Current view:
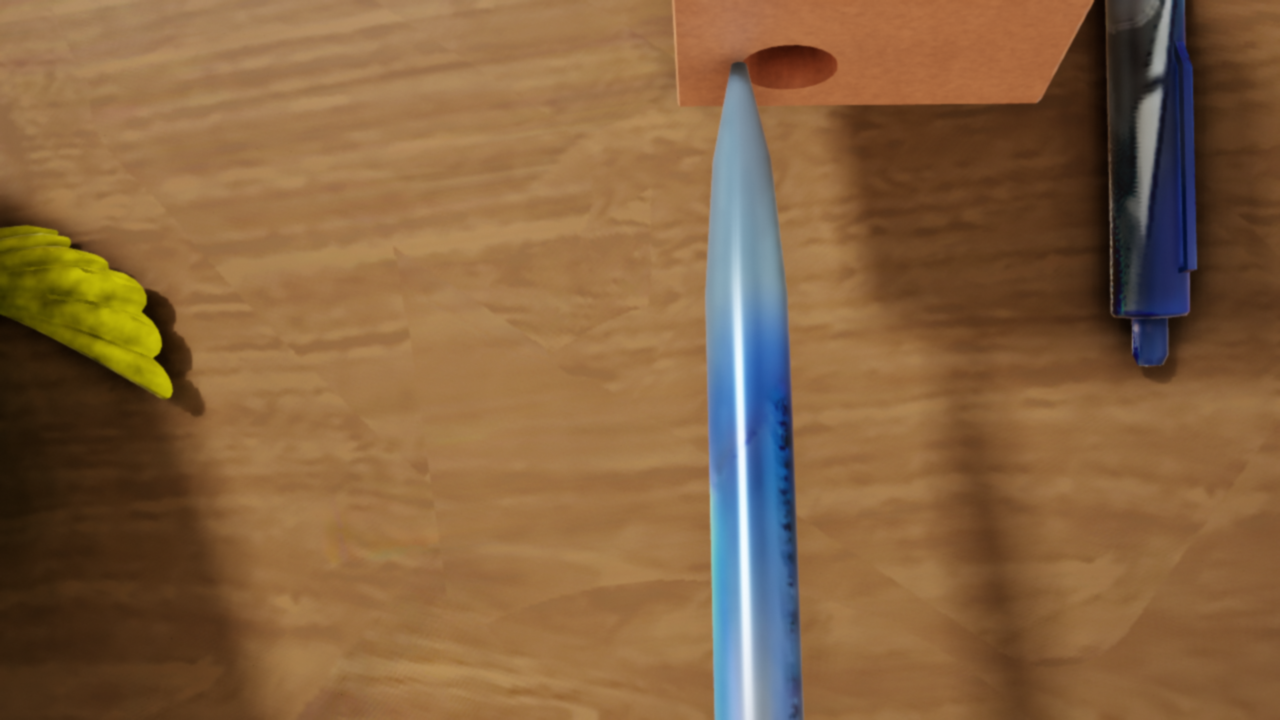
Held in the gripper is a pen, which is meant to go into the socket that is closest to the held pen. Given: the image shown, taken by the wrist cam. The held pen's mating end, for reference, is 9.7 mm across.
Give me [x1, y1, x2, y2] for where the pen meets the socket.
[520, 0, 870, 350]
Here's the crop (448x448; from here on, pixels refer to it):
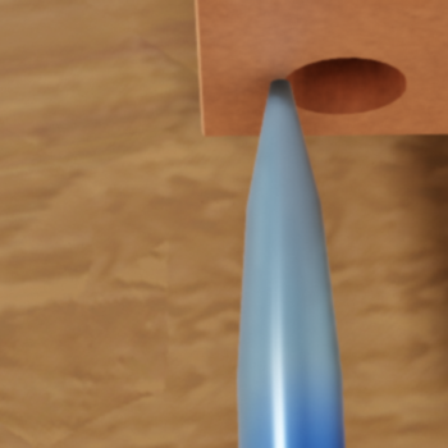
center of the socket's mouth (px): [344, 87]
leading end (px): [280, 84]
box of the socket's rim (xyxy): [281, 57, 407, 114]
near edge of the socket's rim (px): [344, 57]
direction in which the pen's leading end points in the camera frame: [-0.01, -0.97, 0.26]
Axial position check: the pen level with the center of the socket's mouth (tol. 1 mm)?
yes
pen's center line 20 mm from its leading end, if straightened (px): [281, 278]
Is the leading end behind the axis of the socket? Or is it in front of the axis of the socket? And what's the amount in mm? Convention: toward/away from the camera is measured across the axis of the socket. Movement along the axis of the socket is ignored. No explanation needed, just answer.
2 mm in front
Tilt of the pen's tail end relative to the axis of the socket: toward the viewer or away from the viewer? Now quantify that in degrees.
1° toward
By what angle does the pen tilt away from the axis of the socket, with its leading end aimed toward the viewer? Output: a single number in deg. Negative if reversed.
-1
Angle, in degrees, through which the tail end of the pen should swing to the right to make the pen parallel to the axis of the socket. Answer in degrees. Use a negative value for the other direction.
-1
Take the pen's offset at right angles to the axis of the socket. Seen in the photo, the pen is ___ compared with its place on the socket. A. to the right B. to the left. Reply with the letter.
B
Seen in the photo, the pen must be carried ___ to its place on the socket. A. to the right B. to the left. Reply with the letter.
A
